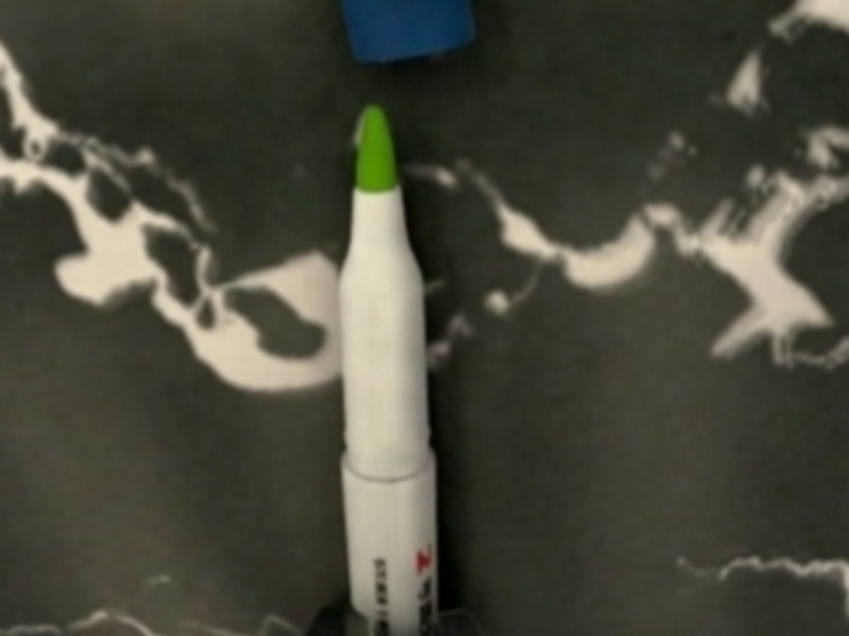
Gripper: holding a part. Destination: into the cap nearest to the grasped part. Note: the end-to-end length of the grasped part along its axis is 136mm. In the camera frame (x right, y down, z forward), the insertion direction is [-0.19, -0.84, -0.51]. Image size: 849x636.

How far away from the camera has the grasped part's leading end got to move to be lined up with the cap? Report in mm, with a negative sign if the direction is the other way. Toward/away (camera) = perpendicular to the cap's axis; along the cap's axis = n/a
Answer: 1
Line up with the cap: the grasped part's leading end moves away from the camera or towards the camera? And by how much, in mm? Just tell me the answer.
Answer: away, 1 mm
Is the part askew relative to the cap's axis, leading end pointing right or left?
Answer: right
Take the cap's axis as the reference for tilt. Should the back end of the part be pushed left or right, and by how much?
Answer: Right, 10°
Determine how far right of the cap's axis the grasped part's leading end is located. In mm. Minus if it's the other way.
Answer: -5
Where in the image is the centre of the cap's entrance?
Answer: [415, 47]
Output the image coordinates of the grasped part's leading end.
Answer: [374, 106]
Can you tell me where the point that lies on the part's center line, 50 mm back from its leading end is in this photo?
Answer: [392, 552]
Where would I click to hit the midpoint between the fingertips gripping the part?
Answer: [394, 593]
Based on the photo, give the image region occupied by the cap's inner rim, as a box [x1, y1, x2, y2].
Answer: [364, 36, 467, 60]
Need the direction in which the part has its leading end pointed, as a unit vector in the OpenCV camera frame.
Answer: [-0.02, -0.86, -0.52]
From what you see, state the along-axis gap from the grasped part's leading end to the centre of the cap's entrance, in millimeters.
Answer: 4 mm
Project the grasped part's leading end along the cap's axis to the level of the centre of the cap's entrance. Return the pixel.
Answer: [363, 58]
